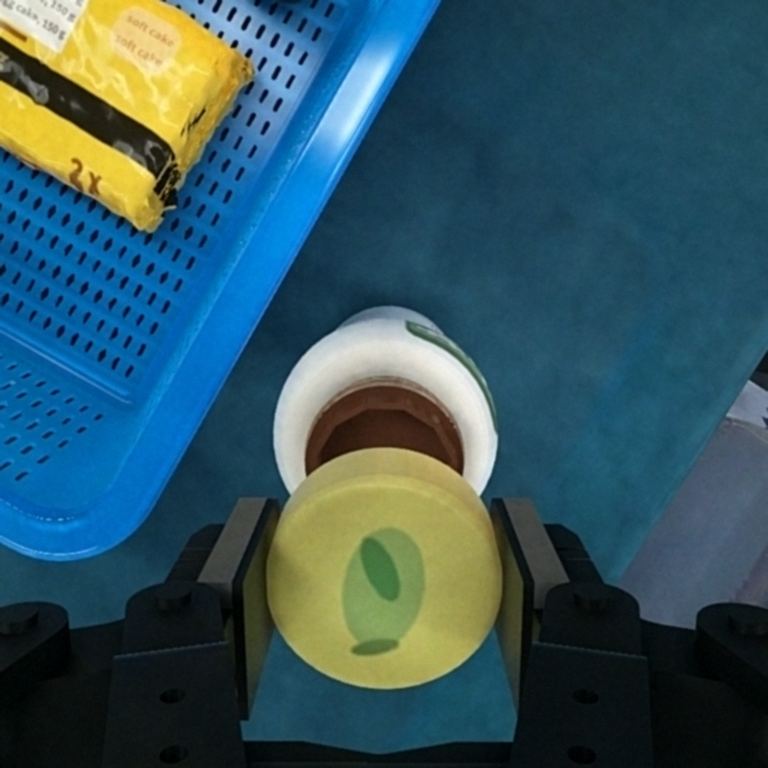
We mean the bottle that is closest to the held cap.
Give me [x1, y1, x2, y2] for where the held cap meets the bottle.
[140, 300, 580, 740]
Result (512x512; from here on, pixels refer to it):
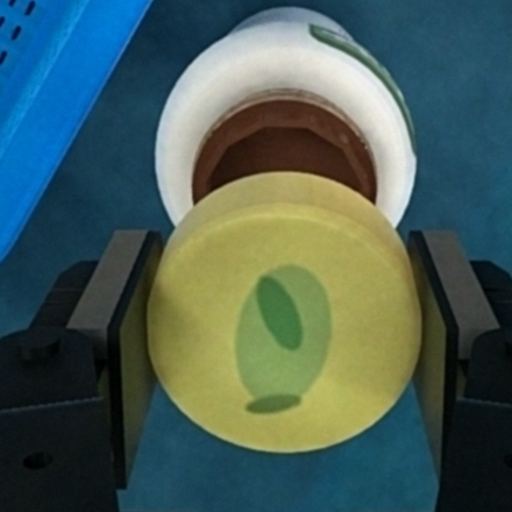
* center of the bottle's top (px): [283, 204]
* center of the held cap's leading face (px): [285, 287]
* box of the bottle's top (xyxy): [197, 118, 369, 287]
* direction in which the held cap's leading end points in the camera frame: [0.02, -0.28, 0.96]
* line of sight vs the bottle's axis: 13 degrees
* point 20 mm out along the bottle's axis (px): [282, 229]
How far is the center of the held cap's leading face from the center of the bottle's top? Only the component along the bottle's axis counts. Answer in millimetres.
Unclear from nearly end-on: roughly 24 to 44 mm. A look from the side would help.
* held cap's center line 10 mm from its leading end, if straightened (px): [284, 308]
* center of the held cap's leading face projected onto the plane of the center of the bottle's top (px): [286, 226]
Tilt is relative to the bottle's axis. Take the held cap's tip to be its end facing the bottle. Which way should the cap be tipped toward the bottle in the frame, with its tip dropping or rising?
dropping
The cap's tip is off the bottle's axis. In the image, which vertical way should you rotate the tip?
Down
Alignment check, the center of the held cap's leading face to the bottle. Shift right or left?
left
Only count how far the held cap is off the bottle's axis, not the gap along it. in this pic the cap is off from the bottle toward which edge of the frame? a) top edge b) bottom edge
b
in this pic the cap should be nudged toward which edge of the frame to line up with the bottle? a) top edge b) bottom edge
a
